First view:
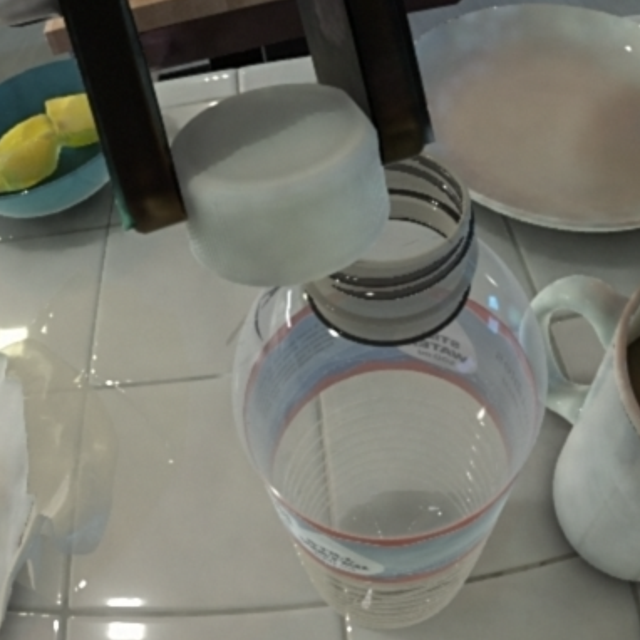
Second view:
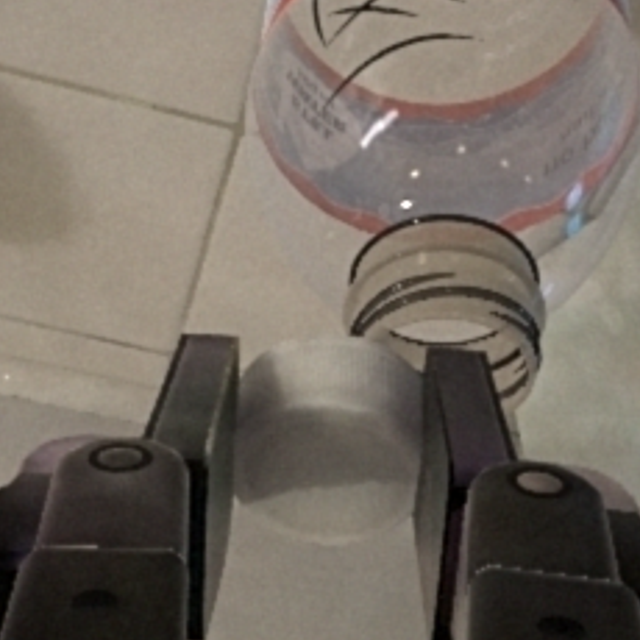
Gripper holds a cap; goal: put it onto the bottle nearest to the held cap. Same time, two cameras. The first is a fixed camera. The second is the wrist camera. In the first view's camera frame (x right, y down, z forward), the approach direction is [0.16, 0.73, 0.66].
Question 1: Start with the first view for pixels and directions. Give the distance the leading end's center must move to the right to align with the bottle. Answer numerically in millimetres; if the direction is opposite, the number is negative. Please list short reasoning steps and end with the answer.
Leading end at (288, 216), bottle at (384, 198)
Gap along the axis ≈ 4.9 mm
Pushed straight on, it lands at (293, 242)
Its miss has a component of 96.0 px to the left
Scale that way ≈ 7.39 px/mm
Offset = 96.0 / 7.39 = 13.0 mm
=> 13.0
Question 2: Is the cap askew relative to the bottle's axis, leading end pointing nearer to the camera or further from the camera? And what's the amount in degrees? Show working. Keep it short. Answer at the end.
Leading end at (288, 216)
10 mm back along its center line: (273, 150)
If it were straight, that would be at (276, 157)
The difference has a component of 7.1 px further from the camera
At about 5.47 px/mm, that's 7.1 / 5.47 = 1.3 mm
Its tail end leans asin(1.3 / 10) = 7° that way, so its leading end points nearer to the camera
=> 7° nearer
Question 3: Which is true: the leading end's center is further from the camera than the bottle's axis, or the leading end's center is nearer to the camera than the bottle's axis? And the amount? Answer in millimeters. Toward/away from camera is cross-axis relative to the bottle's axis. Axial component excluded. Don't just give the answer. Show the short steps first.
The first view: leading end at (288, 216), bottle at (384, 198)
The second view: leading end at (332, 409), bottle at (443, 377)
Let g be the gap along the axis, d the offset away from the first view's camera, and s the offset to the right in the first view
s ≈ -13.0 mm
In the first view it looks -1.6 mm out along the axis: 0.71 g + 0.7 d + 0.07 s = -1.6
In the second view it looks 4.1 mm out along the axis: 0.76 g - 0.6 d + 0.25 s = 4.1
Solving: g = 4.9 mm, d = -6.0 mm
=> 6.0 mm nearer
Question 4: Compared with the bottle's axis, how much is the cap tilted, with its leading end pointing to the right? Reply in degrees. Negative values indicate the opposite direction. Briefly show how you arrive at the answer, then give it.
Leading end at (288, 216)
10 mm back along its center line: (273, 150)
If it were straight, that would be at (276, 157)
The difference has a component of 3.1 px to the left
At about 8.48 px/mm, that's 3.1 / 8.48 = 0.4 mm
Its tail end leans asin(0.4 / 10) = 2° that way, so its leading end points to the right
=> 2
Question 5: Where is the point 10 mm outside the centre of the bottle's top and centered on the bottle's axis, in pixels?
(381, 143)
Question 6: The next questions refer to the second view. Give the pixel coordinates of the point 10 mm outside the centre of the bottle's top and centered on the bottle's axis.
(443, 437)
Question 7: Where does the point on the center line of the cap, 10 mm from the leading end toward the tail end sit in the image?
(328, 464)
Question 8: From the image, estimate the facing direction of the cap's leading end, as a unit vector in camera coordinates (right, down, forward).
[0.08, -0.65, 0.76]
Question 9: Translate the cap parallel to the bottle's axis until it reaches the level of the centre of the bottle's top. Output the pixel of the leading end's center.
(334, 380)
